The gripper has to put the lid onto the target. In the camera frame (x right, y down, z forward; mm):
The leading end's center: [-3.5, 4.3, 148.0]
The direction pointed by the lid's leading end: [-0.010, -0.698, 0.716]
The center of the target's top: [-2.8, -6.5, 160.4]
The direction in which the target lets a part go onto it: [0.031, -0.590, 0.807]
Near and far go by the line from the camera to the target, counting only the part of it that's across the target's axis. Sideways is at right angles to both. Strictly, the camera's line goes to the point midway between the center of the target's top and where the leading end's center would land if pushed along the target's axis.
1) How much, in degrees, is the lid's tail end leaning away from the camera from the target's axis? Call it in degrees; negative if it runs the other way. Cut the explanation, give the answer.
8
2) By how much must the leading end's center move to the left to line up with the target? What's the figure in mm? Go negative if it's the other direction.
0
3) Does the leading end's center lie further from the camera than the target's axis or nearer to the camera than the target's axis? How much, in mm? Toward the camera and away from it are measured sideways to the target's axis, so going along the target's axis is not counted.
Further, 1 mm
